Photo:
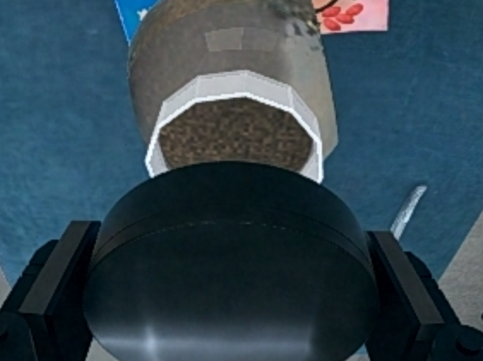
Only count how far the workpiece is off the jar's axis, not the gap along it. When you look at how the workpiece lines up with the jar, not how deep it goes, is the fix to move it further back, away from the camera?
Yes

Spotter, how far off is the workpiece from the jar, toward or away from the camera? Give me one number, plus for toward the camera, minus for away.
+7.9 mm

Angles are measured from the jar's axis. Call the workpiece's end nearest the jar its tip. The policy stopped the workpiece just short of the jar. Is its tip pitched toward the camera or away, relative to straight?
Its tip is pitched away from the camera.

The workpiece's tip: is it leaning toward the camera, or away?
away
